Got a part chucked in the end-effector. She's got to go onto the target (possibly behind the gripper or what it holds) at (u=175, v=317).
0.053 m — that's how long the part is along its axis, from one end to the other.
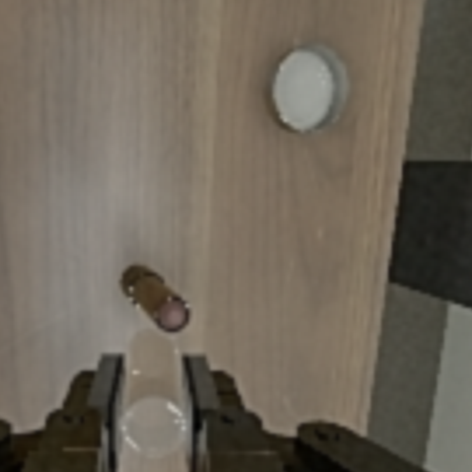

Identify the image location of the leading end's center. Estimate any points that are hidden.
(152, 352)
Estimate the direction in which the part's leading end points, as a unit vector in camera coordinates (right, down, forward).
[0.01, -0.26, 0.96]
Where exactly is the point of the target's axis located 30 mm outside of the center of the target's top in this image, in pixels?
(202, 342)
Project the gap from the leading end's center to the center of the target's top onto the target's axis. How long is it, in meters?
Can't tell exactly from this far: about 0.001 to 0.023 m. A closer look would help.
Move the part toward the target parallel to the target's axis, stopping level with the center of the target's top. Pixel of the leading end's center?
(139, 335)
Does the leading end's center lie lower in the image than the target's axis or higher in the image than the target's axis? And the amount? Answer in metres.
0.006 m lower
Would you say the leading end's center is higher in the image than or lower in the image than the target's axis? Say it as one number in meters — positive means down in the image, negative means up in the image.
+0.006
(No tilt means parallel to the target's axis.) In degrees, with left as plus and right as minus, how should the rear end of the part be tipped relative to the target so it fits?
-15°
